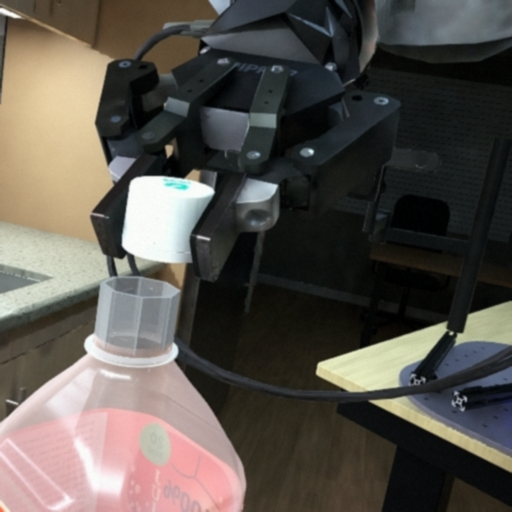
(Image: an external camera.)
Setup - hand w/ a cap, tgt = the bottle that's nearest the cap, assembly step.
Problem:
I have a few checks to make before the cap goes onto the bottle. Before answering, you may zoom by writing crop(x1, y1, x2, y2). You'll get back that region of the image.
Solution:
crop(60, 180, 230, 350)
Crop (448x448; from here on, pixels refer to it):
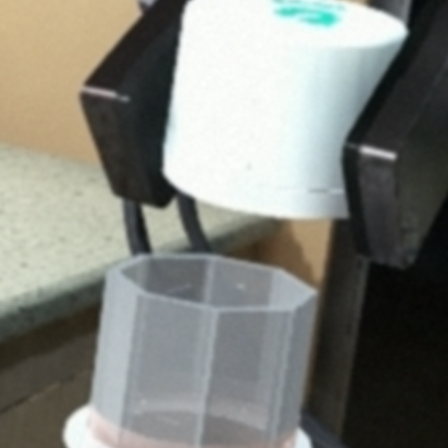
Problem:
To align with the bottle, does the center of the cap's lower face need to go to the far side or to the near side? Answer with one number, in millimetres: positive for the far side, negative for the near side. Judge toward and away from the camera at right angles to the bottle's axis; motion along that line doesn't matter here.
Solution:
-11.7
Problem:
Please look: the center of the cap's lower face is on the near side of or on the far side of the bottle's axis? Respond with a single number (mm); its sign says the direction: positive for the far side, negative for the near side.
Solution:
11.7
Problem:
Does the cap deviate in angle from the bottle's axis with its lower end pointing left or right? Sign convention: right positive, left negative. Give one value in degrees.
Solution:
2
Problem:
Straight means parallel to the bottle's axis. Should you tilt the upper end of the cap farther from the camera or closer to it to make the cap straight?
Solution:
farther
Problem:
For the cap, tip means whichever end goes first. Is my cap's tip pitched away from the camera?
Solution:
Yes.
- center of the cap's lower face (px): [283, 179]
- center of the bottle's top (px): [214, 280]
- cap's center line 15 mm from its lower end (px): [294, 74]
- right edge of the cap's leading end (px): [400, 191]
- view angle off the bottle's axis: 75°
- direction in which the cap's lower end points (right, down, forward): [-0.15, 0.94, 0.31]
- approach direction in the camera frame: [-0.17, 0.97, 0.18]
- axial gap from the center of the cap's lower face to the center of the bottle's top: 12.5 mm
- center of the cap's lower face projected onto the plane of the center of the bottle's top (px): [270, 265]
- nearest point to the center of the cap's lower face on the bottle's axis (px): [227, 188]
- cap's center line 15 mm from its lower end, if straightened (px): [299, 72]
